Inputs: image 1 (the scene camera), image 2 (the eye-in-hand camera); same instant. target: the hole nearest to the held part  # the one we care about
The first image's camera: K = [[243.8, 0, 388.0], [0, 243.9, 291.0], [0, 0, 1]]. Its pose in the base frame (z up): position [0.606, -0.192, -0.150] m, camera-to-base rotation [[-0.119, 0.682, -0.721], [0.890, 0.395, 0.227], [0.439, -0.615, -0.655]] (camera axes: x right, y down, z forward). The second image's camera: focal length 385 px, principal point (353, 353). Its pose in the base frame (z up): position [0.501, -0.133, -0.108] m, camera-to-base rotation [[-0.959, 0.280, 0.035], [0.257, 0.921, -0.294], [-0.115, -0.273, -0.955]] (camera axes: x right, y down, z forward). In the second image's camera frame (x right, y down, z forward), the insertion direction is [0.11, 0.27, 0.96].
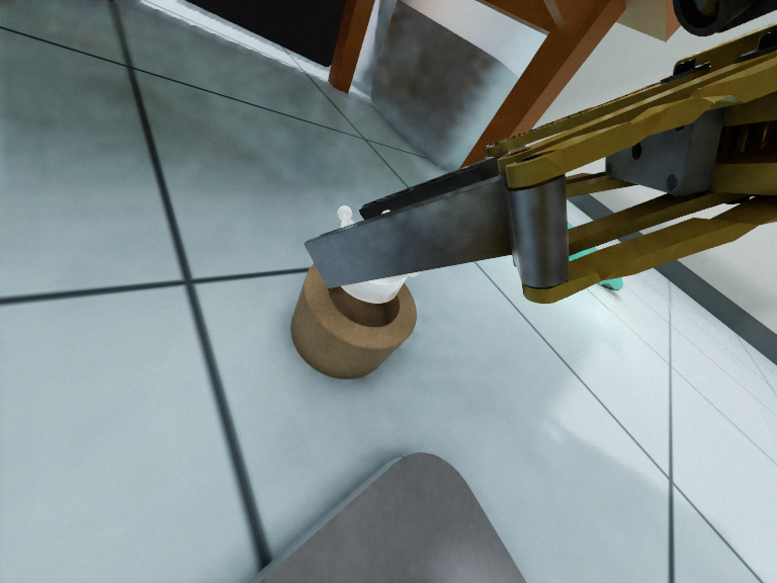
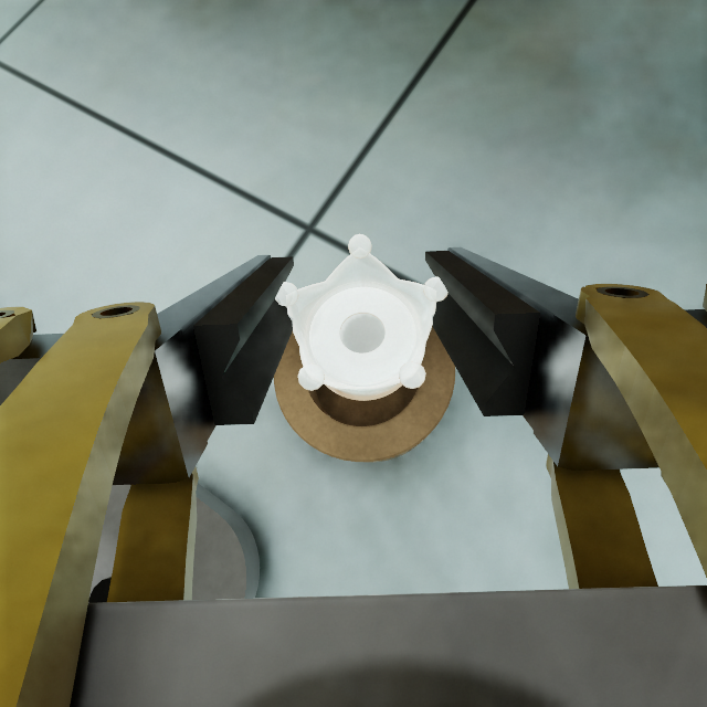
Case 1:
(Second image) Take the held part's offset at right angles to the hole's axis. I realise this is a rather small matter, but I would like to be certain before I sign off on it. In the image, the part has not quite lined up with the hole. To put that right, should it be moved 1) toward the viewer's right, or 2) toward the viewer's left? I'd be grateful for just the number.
2
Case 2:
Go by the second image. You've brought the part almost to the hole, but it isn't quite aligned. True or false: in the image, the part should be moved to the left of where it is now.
True
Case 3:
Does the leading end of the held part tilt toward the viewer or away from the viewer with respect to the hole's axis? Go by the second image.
toward
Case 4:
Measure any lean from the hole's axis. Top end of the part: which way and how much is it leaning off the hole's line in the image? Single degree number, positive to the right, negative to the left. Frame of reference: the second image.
5°
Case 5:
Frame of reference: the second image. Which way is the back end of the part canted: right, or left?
It's canted right.
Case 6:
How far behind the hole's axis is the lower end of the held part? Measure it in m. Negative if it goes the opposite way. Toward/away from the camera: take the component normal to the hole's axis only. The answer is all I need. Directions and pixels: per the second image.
0.0037
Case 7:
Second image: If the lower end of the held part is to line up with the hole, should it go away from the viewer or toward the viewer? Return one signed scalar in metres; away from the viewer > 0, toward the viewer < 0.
-0.0037
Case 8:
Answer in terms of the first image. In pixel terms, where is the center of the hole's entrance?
(365, 294)
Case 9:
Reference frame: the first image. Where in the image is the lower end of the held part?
(367, 278)
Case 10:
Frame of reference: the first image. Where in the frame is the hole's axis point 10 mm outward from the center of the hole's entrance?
(372, 283)
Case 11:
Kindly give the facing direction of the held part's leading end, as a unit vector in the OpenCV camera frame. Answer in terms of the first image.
[-0.39, 0.69, 0.61]
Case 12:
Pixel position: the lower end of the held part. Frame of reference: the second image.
(363, 348)
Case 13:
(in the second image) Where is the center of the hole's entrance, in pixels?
(361, 366)
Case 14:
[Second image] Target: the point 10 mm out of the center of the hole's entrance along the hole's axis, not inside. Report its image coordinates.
(359, 360)
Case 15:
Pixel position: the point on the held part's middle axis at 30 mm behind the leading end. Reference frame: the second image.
(360, 311)
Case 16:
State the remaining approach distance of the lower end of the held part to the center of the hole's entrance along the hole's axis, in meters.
0.0095 m
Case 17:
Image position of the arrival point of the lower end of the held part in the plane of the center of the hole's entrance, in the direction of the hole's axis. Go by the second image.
(366, 355)
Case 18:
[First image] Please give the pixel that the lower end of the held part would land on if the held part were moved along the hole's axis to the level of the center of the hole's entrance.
(360, 288)
